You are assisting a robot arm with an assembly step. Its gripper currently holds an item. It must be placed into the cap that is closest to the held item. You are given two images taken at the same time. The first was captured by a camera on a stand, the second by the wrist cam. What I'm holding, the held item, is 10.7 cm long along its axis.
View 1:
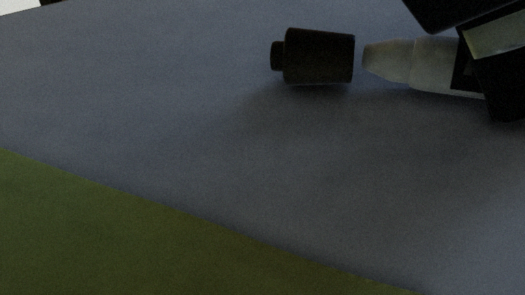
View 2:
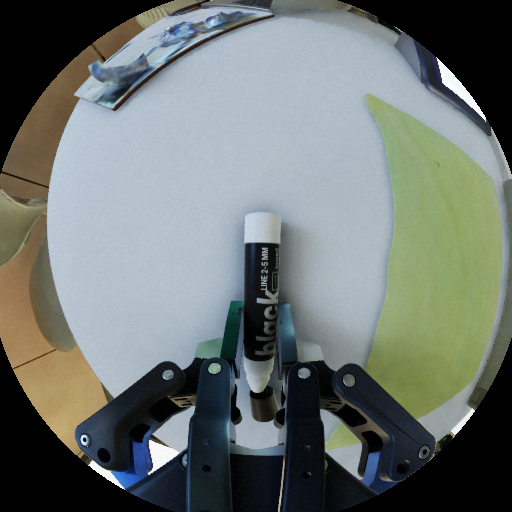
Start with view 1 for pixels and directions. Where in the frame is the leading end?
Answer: x=364, y=56
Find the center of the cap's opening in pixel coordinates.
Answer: x=353, y=59
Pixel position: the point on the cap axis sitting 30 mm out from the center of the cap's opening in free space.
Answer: x=446, y=62
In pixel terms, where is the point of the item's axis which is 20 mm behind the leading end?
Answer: x=425, y=63
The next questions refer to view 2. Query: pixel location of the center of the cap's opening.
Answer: x=261, y=392
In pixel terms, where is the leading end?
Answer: x=257, y=388
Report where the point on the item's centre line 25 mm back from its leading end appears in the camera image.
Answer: x=258, y=358
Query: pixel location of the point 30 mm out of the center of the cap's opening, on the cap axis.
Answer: x=254, y=356
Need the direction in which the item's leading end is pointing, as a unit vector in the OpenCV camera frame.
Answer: [-0.02, 1.00, -0.01]
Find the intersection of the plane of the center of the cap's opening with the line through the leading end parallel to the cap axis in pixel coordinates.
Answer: x=258, y=392
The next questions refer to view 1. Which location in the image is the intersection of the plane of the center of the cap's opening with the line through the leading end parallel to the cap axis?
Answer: x=353, y=55
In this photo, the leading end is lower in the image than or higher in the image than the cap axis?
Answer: Higher
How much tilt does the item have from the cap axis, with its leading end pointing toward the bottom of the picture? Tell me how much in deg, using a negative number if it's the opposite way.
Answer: -4.1
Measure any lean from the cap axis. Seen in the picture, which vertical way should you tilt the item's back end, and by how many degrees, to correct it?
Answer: Up, 4.1°
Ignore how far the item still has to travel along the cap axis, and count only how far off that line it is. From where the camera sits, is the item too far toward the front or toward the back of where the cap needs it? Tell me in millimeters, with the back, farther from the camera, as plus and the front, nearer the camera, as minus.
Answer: +1.6 mm
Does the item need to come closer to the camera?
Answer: Yes.
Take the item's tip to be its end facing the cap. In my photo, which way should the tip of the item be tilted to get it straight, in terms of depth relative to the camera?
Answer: Toward the camera
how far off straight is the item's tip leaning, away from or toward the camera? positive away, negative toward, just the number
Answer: +8.6°
